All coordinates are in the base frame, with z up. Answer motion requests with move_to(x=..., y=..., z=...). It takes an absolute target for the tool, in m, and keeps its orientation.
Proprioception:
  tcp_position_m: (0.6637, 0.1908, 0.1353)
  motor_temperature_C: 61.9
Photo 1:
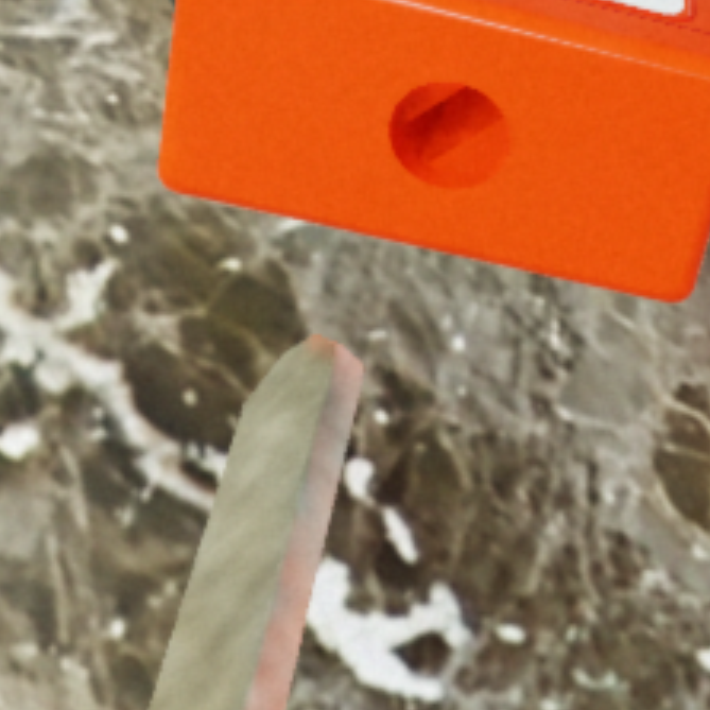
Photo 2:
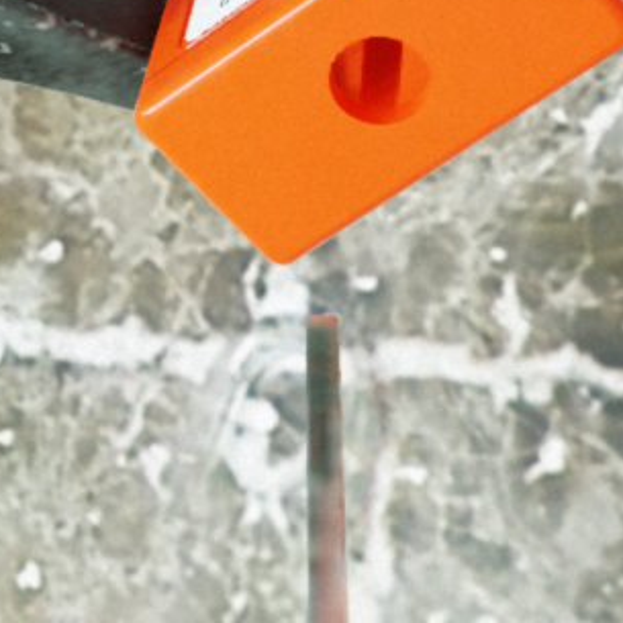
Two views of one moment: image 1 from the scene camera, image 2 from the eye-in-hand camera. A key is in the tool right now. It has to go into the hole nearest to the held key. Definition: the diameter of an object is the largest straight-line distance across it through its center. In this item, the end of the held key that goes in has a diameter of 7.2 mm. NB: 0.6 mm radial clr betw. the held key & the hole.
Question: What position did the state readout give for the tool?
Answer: (0.6637, 0.1908, 0.1353)
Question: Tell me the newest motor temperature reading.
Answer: 61.9 C
